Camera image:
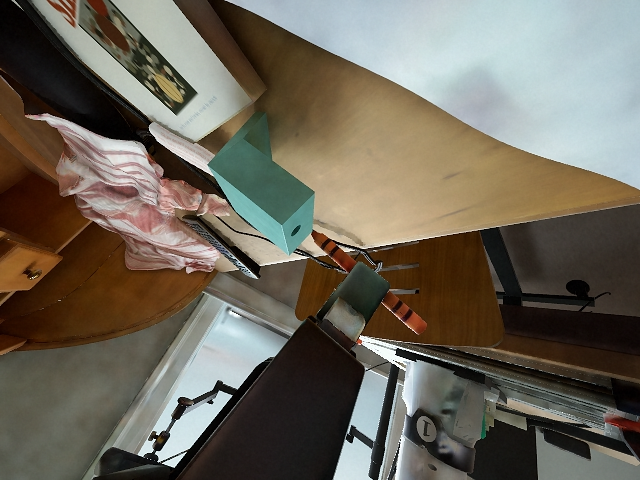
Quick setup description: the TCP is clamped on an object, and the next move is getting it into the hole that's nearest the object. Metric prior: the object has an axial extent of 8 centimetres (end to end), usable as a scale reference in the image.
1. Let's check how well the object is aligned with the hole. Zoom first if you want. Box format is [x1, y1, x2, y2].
[270, 210, 370, 310]
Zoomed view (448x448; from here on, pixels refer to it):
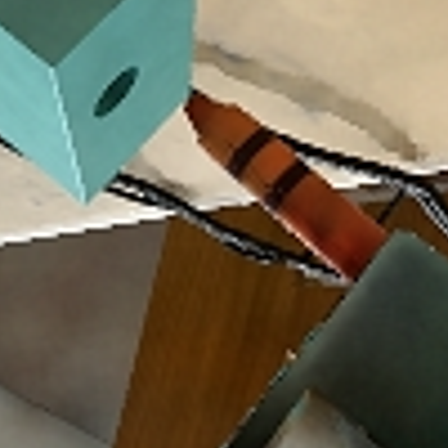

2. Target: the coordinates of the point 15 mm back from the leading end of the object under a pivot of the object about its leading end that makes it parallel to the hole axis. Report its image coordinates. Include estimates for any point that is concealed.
(275, 168)

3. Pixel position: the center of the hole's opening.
(116, 92)

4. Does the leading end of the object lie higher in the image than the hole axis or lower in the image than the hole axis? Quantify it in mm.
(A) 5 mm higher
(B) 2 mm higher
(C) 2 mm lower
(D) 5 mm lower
A

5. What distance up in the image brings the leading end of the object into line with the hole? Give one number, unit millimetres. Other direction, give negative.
-5

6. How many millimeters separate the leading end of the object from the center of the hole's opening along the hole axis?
9 mm

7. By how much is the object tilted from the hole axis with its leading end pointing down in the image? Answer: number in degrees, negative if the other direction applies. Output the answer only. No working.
-3

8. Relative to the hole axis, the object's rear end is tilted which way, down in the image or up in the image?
Down

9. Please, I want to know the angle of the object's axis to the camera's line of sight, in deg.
74

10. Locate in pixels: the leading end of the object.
(189, 100)

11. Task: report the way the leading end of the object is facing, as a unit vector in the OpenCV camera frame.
[-0.73, -0.64, 0.23]

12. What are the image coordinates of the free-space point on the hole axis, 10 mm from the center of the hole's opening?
(171, 136)

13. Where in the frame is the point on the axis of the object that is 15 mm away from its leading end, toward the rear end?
(271, 172)
